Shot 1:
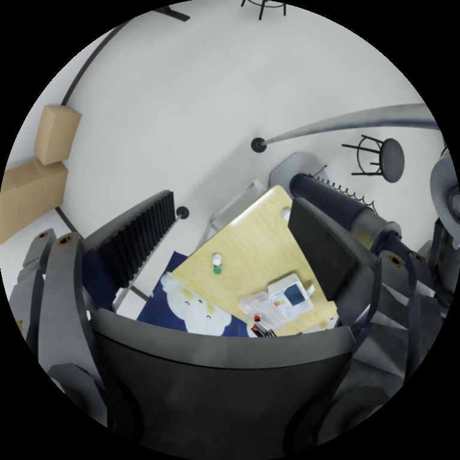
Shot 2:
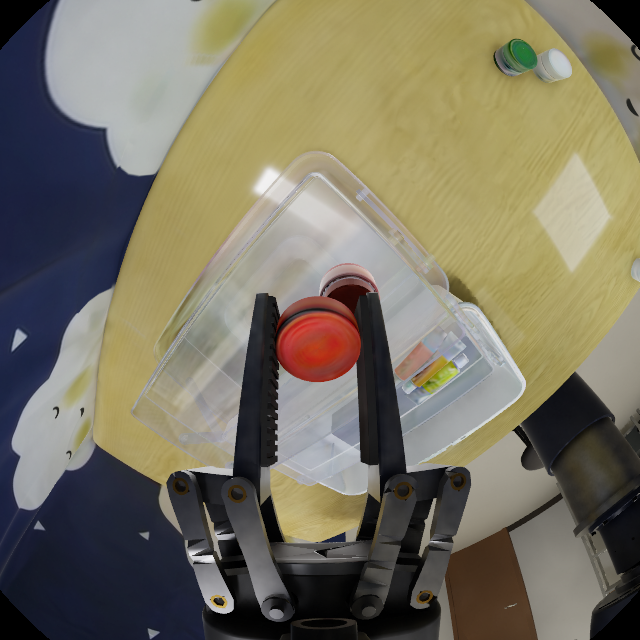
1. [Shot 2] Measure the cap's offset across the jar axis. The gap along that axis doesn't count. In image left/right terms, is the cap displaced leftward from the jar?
Yes
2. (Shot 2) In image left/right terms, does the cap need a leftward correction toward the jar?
No
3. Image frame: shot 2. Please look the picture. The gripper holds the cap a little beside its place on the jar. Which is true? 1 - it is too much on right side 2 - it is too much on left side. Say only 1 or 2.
2
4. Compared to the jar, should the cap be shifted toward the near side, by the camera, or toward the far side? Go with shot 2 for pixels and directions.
Toward the far side, 2 mm.
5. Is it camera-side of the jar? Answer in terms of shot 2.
Yes.
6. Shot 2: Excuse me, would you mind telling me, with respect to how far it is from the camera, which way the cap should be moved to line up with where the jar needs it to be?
Farther from the camera
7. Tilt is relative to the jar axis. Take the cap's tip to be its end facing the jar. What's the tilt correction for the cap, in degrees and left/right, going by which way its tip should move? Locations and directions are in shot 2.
3° right
